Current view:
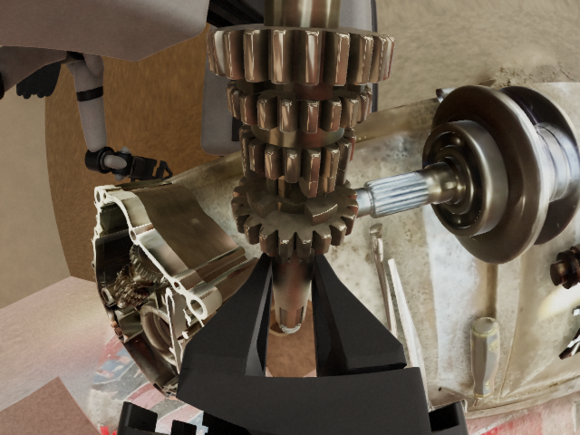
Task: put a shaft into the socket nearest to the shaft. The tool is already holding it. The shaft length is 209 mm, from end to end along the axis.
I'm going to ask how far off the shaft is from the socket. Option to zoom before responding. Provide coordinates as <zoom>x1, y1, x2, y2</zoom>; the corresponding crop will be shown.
<zoom>250, 270, 350, 370</zoom>
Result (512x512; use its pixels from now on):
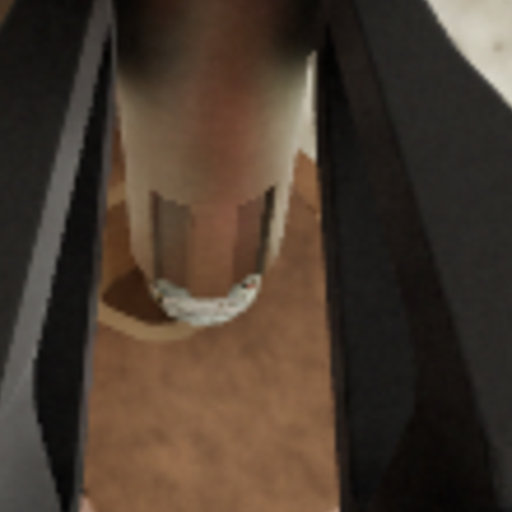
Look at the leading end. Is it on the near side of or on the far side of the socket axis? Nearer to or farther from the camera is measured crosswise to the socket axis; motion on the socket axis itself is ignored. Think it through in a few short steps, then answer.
Leading end at (202, 274), socket at (157, 255)
Gap along the axis ≈ 2.1 mm
Pushed straight in, it lands at (202, 279)
Its miss has a component of 24.0 px to the near side
Scale that way ≈ 6.05 px/mm
Offset = 24.0 / 6.05 = 4.0 mm
Answer: near side
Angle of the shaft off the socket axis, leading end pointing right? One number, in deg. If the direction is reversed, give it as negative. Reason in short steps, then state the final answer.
Leading end at (202, 274)
50 mm back along its center line: (210, 115)
If it were straight, that would be at (208, 119)
The difference has a component of 2.0 px right
At about 8.63 px/mm, that's 2.0 / 8.63 = 0.2 mm
Its back end leans asin(0.2 / 50) = 0° that way
Answer: 0
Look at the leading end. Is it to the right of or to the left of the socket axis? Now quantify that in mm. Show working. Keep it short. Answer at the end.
Leading end at (202, 274), socket at (157, 255)
Gap along the axis ≈ 2.1 mm
Pushed straight in, it lands at (202, 279)
Its miss has a component of 44.6 px right
Scale that way ≈ 6.69 px/mm
Offset = 44.6 / 6.69 = 6.7 mm
Answer: right, 6.7 mm
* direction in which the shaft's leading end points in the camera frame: [-0.02, 0.71, 0.70]
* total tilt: 1°
